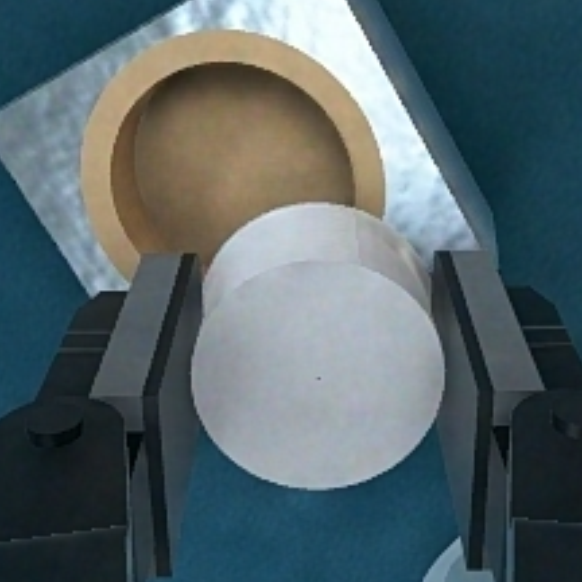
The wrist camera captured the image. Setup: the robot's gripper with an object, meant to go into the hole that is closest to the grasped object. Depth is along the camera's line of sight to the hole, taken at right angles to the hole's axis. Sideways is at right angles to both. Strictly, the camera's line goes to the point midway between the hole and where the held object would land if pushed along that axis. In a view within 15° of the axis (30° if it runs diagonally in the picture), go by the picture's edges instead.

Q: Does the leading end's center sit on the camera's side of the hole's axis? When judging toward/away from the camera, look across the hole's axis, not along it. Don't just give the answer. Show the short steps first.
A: Leading end at [319, 318], hole at [231, 187]
Gap along the axis ≈ 2.9 mm
Pushed straight in, it lands at [321, 310]
Its miss has a component of 70.1 px away from the camera
Scale that way ≈ 6.88 px/mm
Offset = 70.1 / 6.88 = 10.2 mm
Answer: No
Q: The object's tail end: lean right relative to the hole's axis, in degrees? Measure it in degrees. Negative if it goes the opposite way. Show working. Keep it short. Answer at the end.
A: Leading end at [319, 318]
10 mm back along its center line: [318, 349]
If it were straight, that would be at [309, 348]
The difference has a component of 8.6 px right
At about 7.87 px/mm, that's 8.6 / 7.87 = 1.1 mm
Its tail end leans asin(1.1 / 10) = 6° that way, so its leading end points left
Answer: 6
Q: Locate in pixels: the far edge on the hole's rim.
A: [181, 291]
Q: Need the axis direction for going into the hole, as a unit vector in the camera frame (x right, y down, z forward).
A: [0.08, -0.30, 0.95]
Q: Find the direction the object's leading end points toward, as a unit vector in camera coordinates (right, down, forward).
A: [-0.04, -0.31, 0.95]
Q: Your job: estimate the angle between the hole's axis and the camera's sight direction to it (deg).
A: 19°
